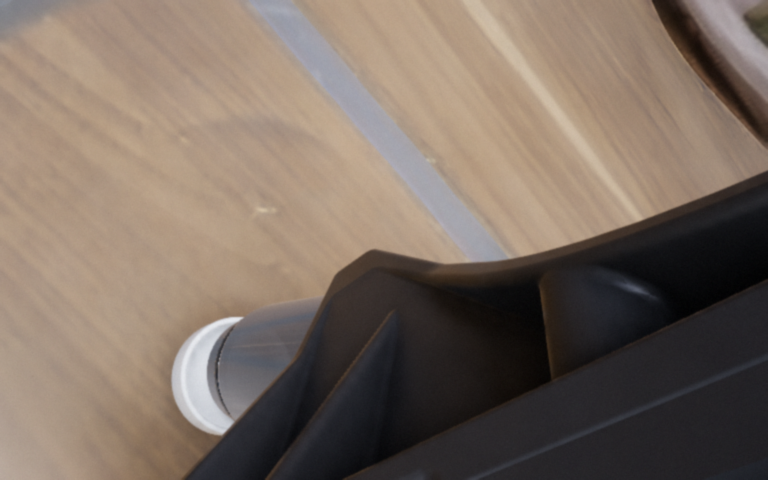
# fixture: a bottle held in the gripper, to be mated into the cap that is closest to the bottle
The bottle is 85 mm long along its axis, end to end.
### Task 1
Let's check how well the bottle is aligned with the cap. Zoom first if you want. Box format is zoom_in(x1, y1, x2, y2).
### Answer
zoom_in(140, 270, 350, 480)
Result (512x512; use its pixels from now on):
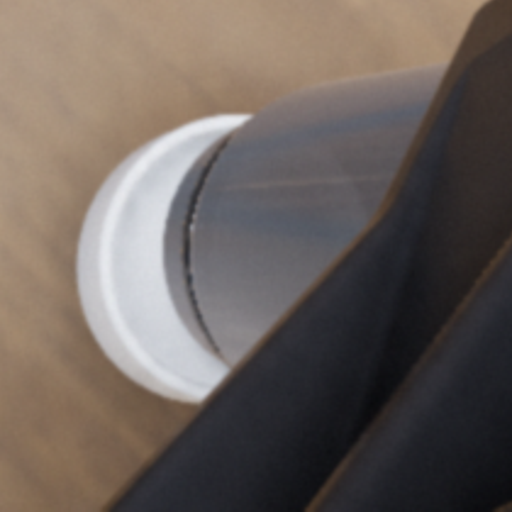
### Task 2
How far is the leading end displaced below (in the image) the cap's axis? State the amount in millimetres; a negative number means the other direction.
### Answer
-0.1
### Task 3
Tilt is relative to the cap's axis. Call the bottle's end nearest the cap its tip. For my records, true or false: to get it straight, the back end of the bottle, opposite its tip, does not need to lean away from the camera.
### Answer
True
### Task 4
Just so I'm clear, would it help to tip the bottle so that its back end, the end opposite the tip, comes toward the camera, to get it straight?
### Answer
Yes
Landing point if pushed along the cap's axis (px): (245, 253)
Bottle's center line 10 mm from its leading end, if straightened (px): (318, 236)
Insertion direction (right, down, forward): [-0.54, 0.24, 0.81]
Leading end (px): (285, 244)
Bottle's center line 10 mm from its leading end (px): (323, 244)
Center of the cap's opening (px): (243, 254)
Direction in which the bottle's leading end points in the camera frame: [-0.59, 0.15, 0.79]
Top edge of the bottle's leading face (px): (267, 117)
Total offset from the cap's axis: 0.3 mm
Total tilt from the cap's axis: 6°
